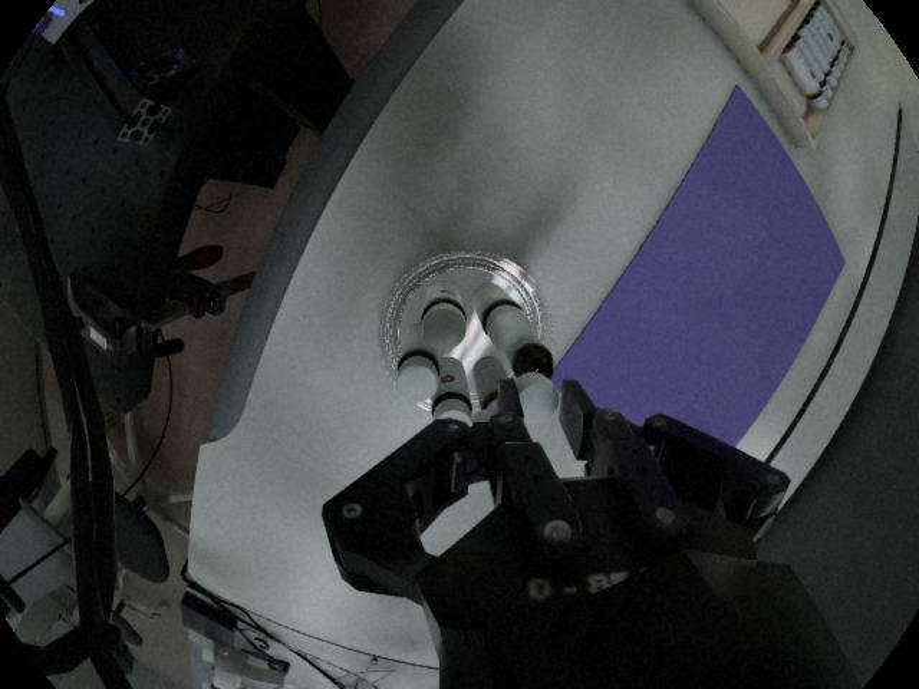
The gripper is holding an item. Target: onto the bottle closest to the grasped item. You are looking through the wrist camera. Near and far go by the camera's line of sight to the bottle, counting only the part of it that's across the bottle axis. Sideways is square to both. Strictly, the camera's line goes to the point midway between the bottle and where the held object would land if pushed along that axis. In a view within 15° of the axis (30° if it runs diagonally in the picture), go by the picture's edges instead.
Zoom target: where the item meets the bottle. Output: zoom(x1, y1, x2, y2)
zoom(470, 300, 620, 450)
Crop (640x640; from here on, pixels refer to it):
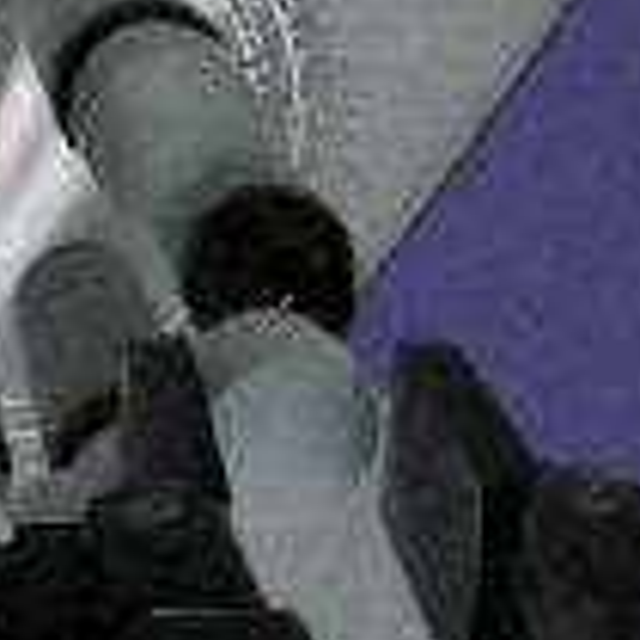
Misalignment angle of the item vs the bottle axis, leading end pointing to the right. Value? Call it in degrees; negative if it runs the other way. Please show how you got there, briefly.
Leading end at [258, 392]
10 mm back along its center line: [279, 431]
If it were straight, that would be at [279, 432]
The difference has a component of 1.4 px to the right
At about 9.14 px/mm, that's 1.4 / 9.14 = 0.2 mm
Its tail end leans asin(0.2 / 10) = 1° that way, so its leading end points to the left
So: -1
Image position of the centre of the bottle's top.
[289, 307]
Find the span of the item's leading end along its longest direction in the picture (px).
179 px
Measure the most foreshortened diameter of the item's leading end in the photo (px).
155 px
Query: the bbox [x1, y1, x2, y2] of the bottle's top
[220, 240, 357, 371]
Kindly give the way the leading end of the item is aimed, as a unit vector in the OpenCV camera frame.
[-0.06, -0.30, 0.95]
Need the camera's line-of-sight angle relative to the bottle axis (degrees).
28°
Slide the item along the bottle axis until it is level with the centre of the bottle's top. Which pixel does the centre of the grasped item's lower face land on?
[220, 320]
